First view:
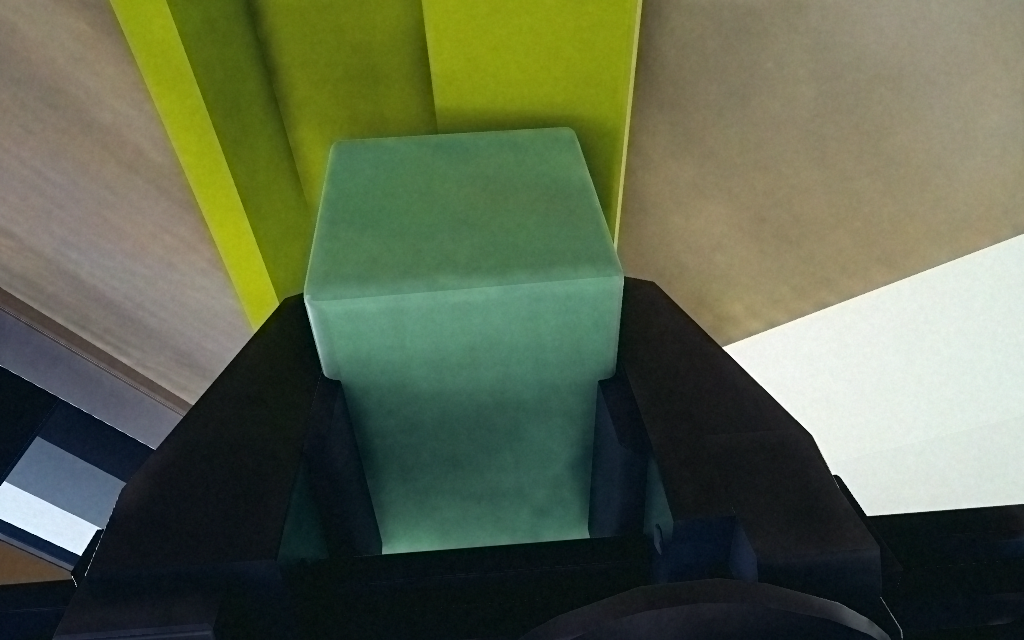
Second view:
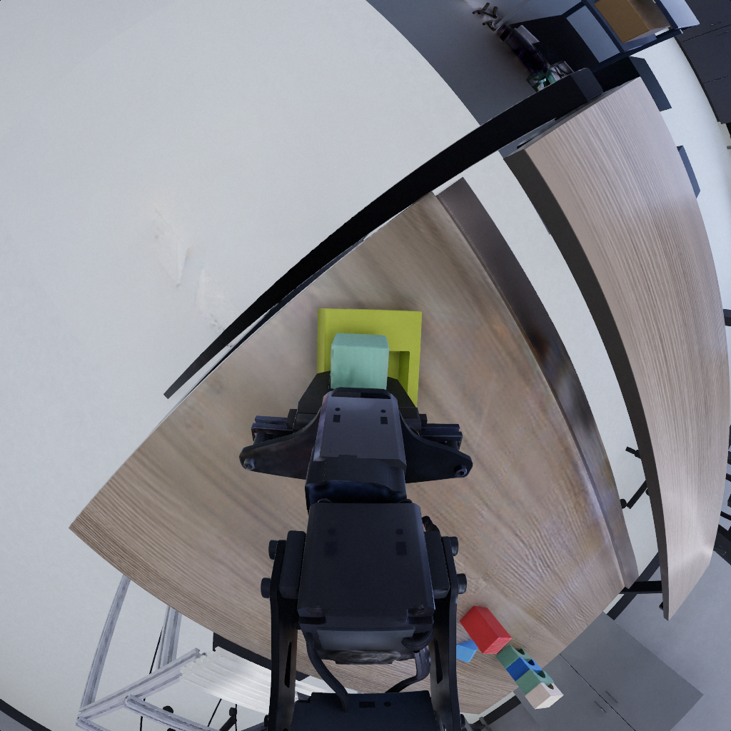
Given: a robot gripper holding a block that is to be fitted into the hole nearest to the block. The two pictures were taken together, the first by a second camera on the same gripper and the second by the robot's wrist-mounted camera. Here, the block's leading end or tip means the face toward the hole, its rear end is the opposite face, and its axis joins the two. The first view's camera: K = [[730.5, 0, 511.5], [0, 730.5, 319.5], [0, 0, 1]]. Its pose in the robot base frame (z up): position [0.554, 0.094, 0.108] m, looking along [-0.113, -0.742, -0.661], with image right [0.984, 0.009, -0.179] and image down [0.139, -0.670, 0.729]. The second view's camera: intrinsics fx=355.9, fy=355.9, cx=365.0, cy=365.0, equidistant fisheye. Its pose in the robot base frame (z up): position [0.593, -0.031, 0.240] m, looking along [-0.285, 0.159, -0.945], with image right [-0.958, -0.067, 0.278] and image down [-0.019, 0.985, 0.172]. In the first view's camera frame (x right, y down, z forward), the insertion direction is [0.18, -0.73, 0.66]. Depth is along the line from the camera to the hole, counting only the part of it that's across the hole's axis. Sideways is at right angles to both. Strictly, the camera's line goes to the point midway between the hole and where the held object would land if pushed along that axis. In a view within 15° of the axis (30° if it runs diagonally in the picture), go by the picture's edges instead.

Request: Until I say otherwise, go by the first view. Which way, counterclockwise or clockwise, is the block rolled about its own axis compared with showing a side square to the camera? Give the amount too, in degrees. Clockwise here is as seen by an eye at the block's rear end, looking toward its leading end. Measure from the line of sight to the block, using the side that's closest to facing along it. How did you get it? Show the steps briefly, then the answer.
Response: Across its leading end, its midline runs from [367, 335] to [569, 321]
Square to the camera, that would run from [367, 334] to [569, 322]
So it's rolled about 1° counterclockwise
Final answer: 1° counterclockwise
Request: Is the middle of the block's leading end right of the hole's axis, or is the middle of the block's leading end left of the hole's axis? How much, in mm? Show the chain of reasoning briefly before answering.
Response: Leading end at [469, 328], hole at [340, 198]
Gap along the axis ≈ 9.7 mm
Pushed straight in, it lands at [483, 281]
Its miss has a component of 163.3 px right
Scale that way ≈ 6.85 px/mm
Offset = 163.3 / 6.85 = 23.8 mm
Final answer: 23.8 mm right
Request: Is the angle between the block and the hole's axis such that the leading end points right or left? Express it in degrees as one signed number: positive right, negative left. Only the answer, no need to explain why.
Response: -11
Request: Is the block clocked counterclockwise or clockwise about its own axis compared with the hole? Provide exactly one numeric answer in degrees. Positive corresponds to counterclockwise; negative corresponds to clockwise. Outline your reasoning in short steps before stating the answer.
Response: Across its leading end, its midline runs from [367, 335] to [569, 321]
Matched to the hole, that would run from [367, 335] to [569, 321]
So it's rolled about 0°
Final answer: 0
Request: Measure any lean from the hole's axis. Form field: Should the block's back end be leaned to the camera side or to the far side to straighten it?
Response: The back end should be leaned 13° to the far side.
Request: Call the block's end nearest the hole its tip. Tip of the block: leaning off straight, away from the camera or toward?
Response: Away
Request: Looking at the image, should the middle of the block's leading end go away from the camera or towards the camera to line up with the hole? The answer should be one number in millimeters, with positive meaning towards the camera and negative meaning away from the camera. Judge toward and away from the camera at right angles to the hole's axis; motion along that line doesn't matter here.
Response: 4.6
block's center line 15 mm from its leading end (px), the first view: [473, 405]
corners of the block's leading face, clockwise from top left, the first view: [327, 136], [577, 121], [564, 456], [395, 470]
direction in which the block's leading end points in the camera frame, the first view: [-0.08, -0.65, 0.76]
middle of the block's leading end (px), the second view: [358, 384]
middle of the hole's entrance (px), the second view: [384, 400]
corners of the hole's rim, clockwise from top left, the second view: [361, 351], [409, 350], [404, 444], [359, 448]
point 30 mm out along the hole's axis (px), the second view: [401, 414]
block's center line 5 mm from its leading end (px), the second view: [358, 387]
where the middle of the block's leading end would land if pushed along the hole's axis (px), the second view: [354, 380]
